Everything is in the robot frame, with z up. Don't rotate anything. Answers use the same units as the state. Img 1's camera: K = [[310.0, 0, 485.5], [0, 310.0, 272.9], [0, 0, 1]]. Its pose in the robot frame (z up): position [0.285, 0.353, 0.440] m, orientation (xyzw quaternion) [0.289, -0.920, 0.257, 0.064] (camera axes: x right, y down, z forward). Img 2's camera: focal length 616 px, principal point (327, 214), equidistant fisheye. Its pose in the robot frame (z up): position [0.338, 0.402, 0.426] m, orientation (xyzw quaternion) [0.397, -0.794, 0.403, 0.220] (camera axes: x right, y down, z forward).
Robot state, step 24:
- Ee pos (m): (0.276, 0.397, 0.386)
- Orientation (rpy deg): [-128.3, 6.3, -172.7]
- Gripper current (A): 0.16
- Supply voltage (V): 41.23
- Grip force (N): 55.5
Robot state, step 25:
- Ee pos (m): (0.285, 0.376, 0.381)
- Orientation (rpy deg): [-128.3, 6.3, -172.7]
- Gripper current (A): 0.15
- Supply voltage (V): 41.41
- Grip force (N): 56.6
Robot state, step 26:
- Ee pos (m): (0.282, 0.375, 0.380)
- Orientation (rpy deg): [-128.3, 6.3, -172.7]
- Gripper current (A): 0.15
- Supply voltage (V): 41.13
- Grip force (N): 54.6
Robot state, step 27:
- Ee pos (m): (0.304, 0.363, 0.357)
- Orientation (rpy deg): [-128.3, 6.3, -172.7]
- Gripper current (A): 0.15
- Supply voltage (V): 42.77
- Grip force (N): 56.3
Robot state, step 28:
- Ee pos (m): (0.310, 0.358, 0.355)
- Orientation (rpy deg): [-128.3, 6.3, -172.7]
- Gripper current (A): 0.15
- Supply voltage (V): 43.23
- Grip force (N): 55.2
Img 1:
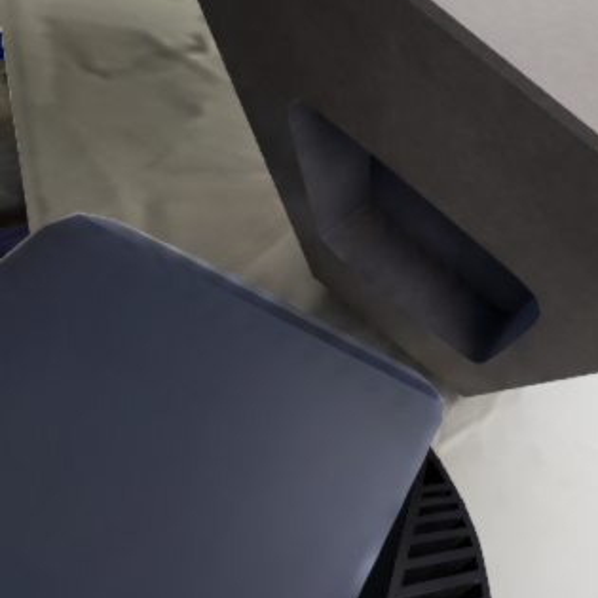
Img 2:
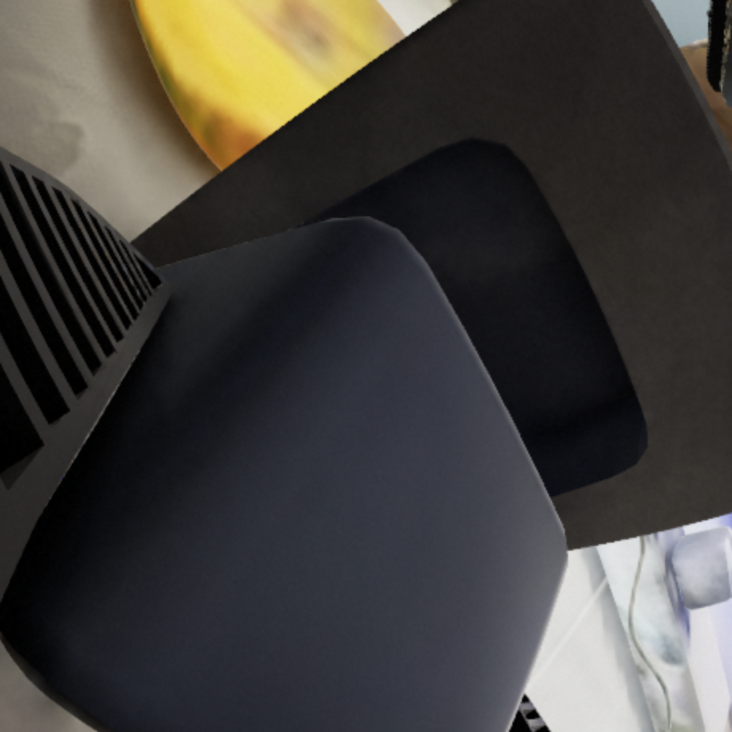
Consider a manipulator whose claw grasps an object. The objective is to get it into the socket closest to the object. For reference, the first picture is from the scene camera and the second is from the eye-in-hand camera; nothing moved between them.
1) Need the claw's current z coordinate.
0.355 m
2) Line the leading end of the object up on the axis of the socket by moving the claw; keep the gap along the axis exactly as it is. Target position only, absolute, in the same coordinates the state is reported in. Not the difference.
(0.305, 0.358, 0.357)
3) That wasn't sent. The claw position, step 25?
(0.285, 0.376, 0.381)
